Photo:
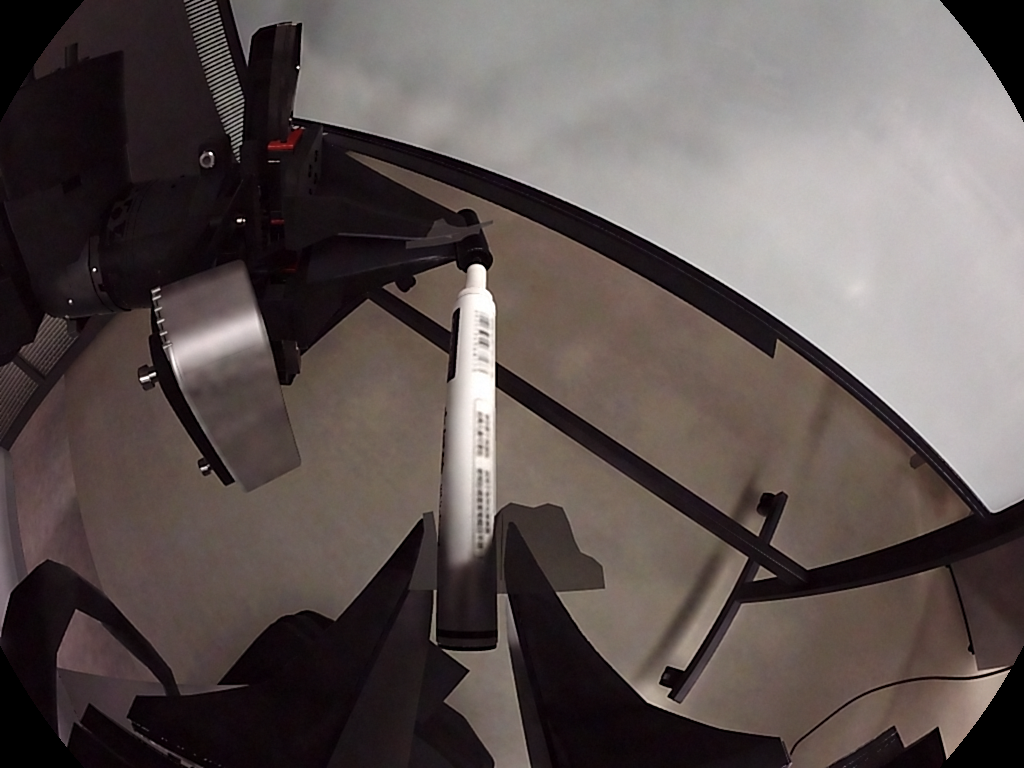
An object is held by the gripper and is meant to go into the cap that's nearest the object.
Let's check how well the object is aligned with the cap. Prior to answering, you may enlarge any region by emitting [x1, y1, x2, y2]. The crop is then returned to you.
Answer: [440, 180, 560, 300]
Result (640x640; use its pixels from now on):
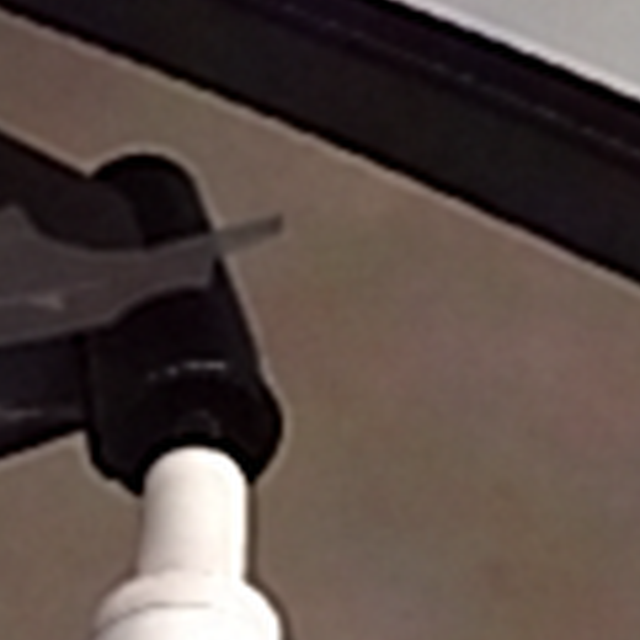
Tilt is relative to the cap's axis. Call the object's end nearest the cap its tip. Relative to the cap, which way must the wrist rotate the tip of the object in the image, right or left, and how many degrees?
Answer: Left, 11 degrees
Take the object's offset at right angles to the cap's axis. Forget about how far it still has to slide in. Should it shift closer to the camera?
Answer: No
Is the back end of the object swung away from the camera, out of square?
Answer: Yes
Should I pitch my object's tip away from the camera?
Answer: Yes.
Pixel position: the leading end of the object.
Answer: [198, 415]
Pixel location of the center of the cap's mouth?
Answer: [193, 437]
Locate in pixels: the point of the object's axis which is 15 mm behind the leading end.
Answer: [190, 554]
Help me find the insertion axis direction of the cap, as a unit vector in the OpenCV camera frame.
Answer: [-0.21, -0.80, 0.56]
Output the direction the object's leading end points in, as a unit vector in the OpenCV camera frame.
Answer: [-0.02, -0.86, 0.51]
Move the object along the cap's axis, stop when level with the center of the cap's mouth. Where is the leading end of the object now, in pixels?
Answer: [192, 392]
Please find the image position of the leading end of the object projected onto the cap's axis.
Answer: [198, 461]
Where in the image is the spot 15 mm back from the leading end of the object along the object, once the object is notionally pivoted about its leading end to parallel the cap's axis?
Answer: [229, 539]
